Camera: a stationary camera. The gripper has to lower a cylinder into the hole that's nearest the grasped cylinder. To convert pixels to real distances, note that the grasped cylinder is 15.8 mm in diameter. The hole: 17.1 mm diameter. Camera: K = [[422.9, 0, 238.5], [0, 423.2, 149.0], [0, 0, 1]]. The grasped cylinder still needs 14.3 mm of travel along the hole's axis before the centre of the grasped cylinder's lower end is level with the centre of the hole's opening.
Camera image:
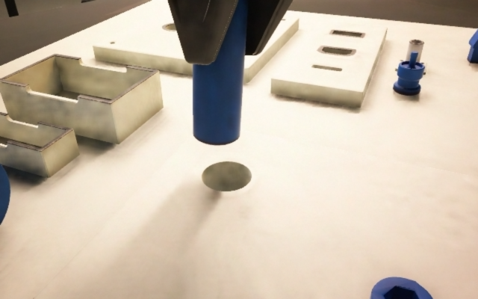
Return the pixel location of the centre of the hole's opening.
(226, 175)
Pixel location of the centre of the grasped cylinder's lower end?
(216, 134)
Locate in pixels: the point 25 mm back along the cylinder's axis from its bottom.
(218, 62)
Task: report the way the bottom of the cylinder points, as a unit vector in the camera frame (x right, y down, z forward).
[-0.05, 0.86, 0.50]
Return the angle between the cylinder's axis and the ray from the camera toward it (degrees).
62°
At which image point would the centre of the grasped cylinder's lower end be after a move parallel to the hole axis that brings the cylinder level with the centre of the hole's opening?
(218, 169)
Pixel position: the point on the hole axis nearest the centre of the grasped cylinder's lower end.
(225, 140)
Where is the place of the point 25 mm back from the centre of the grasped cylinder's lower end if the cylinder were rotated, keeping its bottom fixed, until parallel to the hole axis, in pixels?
(213, 63)
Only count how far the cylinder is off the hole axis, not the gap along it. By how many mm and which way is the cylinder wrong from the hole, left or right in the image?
2.9 mm left
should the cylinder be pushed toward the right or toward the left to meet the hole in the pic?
toward the right
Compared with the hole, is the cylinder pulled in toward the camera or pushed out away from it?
Pushed out
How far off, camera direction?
3.9 mm too far from the camera.
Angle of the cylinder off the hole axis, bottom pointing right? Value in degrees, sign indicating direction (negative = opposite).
-4
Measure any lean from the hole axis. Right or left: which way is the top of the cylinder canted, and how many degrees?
Right, 4 degrees
